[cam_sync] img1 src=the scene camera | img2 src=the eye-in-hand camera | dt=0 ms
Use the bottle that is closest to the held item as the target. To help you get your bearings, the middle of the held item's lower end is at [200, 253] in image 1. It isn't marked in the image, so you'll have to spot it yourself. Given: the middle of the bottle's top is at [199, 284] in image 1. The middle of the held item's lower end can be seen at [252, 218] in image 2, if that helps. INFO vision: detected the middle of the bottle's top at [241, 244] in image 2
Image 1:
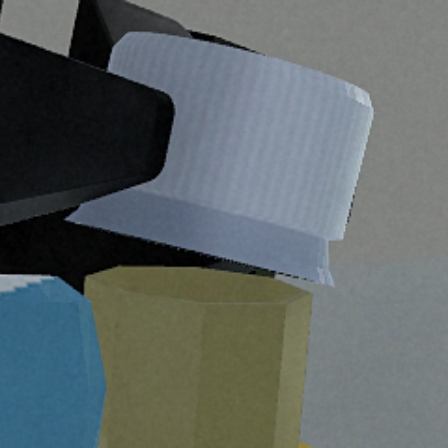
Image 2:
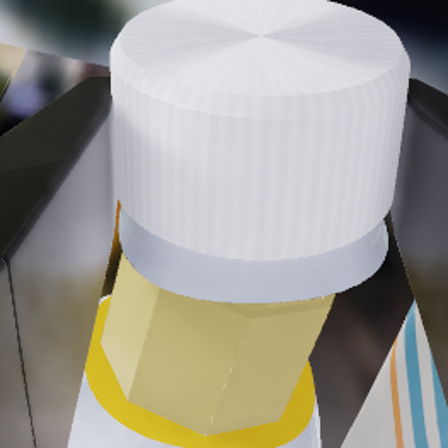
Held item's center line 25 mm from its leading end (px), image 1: [244, 76]
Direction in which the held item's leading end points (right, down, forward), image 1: [-0.24, 0.97, 0.03]
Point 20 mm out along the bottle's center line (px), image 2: [282, 118]
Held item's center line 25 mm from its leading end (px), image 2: [260, 46]
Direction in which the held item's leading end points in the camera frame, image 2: [0.01, 0.93, 0.36]
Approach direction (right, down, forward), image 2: [-0.21, 0.91, 0.37]
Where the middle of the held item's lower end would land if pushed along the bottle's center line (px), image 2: [243, 244]
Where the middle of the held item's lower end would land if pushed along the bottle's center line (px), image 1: [198, 284]
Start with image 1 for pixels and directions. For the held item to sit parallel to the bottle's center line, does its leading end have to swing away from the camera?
Yes
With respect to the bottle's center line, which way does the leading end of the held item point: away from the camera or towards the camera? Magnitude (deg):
Towards, 9°
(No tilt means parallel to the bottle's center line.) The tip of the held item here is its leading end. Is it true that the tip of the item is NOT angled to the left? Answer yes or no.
no
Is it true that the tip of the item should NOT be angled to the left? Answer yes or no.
yes
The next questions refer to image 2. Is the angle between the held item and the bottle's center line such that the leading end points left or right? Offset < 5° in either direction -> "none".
Right
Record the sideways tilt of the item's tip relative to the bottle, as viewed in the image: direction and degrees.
Right, 12°
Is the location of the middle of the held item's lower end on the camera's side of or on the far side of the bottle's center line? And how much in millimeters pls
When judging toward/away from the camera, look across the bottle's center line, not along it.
0 mm
